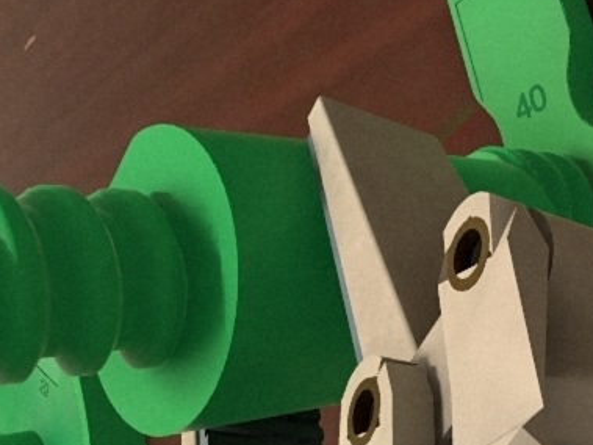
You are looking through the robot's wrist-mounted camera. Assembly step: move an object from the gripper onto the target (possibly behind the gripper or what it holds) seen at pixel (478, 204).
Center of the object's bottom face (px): (482, 266)
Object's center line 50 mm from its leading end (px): (260, 274)
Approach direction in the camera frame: [0.66, 0.05, 0.75]
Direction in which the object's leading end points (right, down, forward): [0.64, 0.05, 0.76]
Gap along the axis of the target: 3 mm
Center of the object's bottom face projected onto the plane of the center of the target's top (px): (492, 266)
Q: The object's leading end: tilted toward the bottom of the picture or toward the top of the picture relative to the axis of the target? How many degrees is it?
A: 0 degrees
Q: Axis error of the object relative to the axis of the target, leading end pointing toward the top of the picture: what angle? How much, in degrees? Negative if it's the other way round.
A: 0
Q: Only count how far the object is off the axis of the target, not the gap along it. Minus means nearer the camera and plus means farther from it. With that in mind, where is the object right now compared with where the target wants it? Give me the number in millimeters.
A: -4 mm
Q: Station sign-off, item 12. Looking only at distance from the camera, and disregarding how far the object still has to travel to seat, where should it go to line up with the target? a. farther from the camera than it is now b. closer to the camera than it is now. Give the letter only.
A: a
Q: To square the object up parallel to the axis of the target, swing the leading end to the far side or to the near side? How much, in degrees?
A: Near side, 1 degree
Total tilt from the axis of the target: 1 degree
